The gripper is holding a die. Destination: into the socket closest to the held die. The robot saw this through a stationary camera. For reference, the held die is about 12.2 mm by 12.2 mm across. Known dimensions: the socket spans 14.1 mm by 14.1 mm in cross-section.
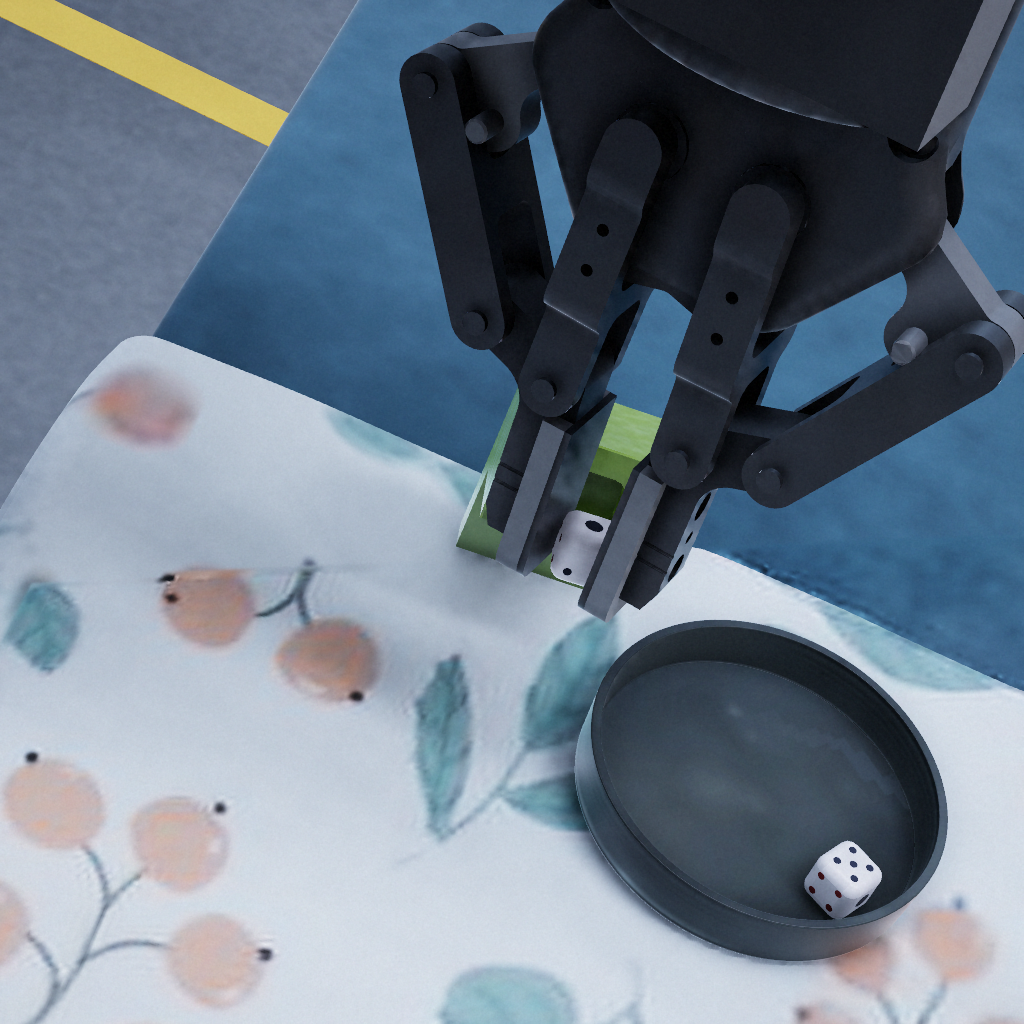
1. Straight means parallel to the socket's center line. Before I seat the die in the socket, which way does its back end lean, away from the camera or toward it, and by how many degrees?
Away from the camera, by 6 degrees.
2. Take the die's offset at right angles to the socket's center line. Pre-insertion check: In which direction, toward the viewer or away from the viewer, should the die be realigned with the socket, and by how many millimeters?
Away from the viewer, 2 mm
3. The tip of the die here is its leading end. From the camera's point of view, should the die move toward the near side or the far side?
Toward the far side.
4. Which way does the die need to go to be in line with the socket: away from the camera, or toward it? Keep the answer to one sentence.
It needs to go away from the camera.
